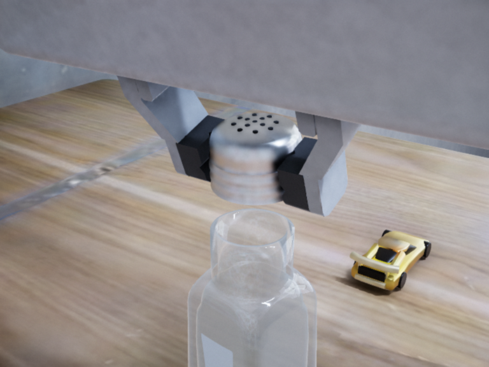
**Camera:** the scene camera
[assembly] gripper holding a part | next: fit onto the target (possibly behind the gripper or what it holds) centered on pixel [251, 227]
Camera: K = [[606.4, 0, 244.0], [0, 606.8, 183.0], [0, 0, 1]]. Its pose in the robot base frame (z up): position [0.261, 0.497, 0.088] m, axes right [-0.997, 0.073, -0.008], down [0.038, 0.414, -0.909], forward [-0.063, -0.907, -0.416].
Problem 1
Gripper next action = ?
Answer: Tilt the part's rear end 2° to the right and 4° away from the viewer, pivoting on its bottom. Move the part 2 mm to the left and 3 mm toward the viewer. Then guide it straight on.
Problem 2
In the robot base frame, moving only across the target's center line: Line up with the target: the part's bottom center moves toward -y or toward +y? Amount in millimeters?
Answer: 3 mm +y
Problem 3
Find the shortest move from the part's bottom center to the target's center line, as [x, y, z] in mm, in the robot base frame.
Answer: [2.2, 3.2, 0.0]
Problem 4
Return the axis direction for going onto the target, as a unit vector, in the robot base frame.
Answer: [0.00, 0.00, -1.00]
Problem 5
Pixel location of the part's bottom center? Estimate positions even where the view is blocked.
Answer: (257, 181)
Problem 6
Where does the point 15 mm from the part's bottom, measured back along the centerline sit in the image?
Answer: (255, 142)
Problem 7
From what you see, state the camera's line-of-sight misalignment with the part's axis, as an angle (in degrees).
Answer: 61
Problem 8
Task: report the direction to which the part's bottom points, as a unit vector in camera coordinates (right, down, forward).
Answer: [0.05, 0.88, 0.48]
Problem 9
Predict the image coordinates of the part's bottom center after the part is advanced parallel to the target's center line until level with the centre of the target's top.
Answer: (257, 223)
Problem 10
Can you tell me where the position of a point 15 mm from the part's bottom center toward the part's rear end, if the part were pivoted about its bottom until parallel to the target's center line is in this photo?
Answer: (257, 140)
